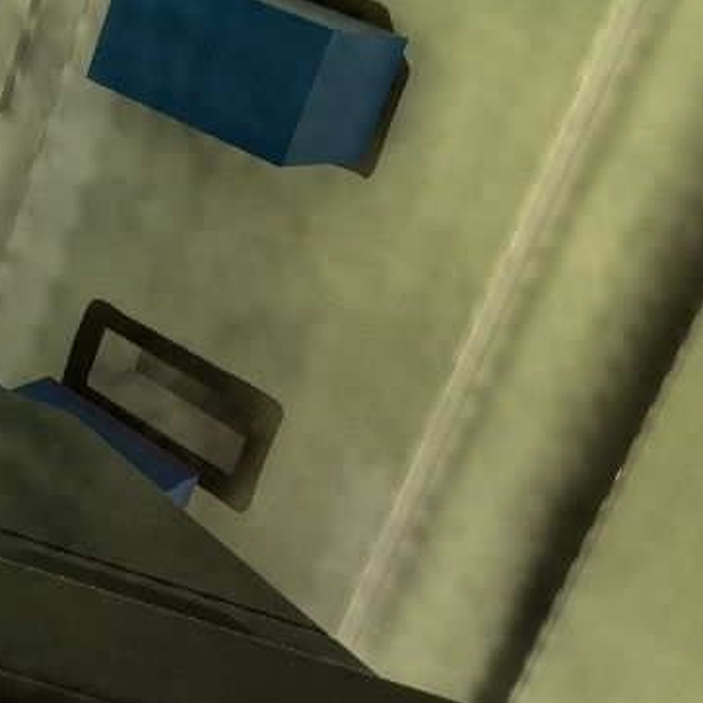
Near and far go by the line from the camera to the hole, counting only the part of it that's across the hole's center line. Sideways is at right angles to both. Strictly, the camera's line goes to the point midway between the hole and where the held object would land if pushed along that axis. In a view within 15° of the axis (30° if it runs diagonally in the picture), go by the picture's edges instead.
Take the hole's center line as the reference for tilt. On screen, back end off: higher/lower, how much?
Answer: Lower, 3°
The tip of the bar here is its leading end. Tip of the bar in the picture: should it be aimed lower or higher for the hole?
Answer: lower
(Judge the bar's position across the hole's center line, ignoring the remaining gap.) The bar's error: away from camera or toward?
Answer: Away from the camera.
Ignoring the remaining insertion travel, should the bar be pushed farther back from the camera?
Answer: No.
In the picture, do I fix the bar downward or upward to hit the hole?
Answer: Fix it upward in the picture.
